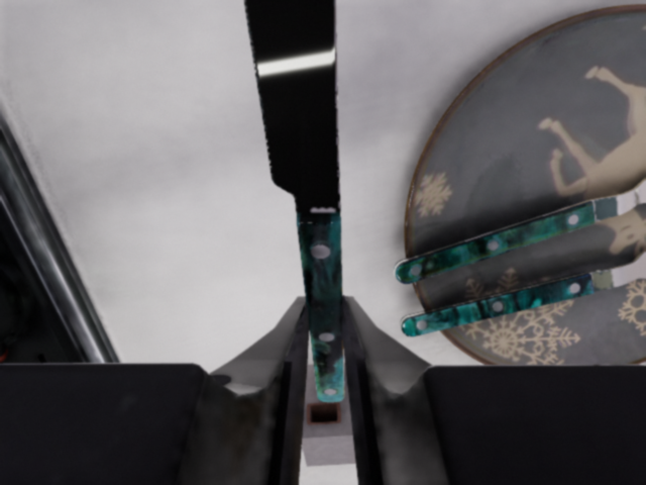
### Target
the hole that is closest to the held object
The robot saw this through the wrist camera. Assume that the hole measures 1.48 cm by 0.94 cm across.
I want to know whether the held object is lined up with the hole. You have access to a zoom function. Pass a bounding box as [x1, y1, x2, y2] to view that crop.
[290, 330, 420, 460]
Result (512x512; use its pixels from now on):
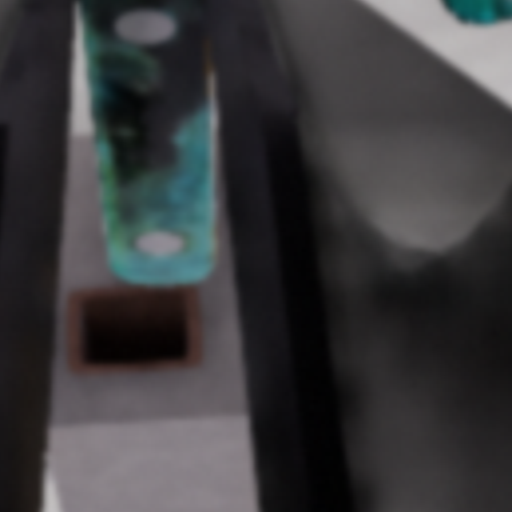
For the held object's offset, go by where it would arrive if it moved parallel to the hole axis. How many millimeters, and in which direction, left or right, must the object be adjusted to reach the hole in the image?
5 mm, left
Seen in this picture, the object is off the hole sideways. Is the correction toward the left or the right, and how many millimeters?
Toward the left, 5 mm
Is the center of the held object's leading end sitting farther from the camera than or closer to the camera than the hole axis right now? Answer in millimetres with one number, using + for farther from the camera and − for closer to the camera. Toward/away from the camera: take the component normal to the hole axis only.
-2
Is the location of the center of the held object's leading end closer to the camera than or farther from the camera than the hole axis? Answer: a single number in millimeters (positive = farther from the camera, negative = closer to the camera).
-2
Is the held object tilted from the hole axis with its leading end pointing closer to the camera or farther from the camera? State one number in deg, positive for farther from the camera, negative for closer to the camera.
1
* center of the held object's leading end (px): (163, 259)
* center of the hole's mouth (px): (133, 328)
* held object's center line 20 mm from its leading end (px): (158, 182)
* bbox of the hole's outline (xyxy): [79, 290, 190, 366]
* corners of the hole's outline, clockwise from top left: (79, 297), (185, 290), (190, 359), (80, 366)
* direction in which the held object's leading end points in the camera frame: [0.04, 0.71, 0.70]
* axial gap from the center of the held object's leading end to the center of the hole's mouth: 24 mm
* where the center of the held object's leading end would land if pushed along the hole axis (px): (168, 338)
